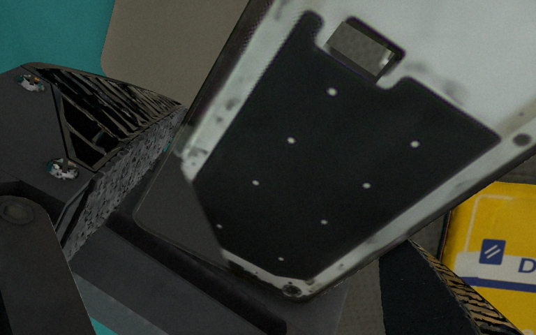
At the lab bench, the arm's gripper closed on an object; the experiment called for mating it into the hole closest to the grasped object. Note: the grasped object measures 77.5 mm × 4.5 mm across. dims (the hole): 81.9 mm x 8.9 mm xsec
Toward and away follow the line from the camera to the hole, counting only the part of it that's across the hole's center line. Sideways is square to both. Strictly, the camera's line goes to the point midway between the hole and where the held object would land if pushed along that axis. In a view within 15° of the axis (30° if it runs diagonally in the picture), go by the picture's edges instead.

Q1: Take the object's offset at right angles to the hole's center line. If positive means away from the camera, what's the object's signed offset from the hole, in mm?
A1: +9.0 mm
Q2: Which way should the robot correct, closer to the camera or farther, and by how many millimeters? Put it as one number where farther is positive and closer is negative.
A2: -9.0 mm
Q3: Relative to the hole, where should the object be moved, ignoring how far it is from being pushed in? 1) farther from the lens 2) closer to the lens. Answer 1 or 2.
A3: 2
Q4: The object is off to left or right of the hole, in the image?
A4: Right
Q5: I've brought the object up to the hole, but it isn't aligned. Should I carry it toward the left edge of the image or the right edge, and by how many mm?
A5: The left edge, 1.9 mm
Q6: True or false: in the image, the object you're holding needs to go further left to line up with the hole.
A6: True
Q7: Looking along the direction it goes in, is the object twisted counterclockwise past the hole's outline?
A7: Yes.
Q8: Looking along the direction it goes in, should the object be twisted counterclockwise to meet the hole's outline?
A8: No.
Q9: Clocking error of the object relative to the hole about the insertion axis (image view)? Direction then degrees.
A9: CCW 9 deg
